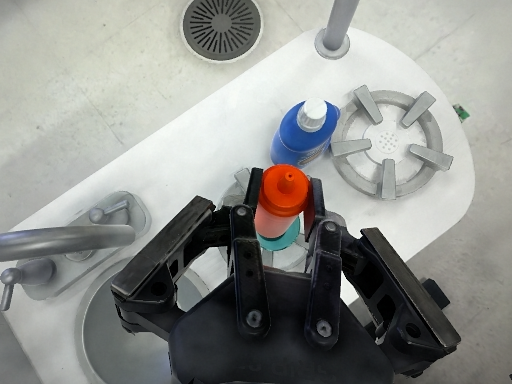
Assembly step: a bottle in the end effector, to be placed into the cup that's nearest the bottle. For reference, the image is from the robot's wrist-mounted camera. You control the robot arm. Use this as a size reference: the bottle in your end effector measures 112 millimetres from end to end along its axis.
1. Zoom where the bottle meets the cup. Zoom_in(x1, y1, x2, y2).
zoom_in(200, 170, 320, 290)
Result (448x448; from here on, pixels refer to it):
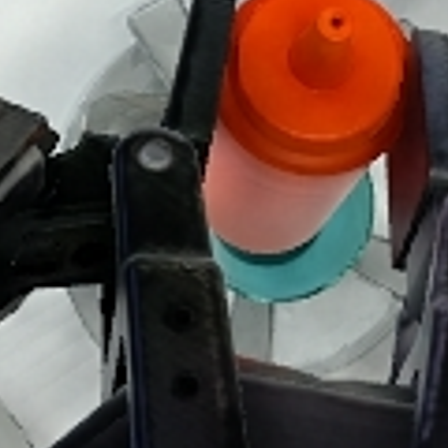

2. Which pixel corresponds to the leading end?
[263, 182]

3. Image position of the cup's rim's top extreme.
[275, 108]

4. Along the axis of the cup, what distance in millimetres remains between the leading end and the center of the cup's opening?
Hard to tell when looking along the axis: probably 4 to 33 mm. A side view would help.

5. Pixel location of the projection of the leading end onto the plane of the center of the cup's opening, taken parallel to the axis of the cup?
[262, 183]

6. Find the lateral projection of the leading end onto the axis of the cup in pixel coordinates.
[277, 201]

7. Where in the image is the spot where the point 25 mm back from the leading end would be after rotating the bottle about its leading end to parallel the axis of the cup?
[267, 176]

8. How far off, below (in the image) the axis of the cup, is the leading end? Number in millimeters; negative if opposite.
-5

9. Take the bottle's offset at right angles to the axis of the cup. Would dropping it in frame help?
Yes

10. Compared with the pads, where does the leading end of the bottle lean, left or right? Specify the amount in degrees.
1.6 deg right

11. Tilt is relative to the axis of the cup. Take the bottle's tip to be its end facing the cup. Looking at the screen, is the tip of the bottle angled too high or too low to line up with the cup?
Too low

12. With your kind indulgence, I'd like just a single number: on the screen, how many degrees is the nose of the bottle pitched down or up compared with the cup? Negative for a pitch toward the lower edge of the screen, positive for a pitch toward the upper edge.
-9.6°

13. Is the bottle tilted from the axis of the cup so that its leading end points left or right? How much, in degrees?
4.0 deg left

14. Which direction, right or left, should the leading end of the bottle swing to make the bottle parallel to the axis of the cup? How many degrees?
4.0 deg right
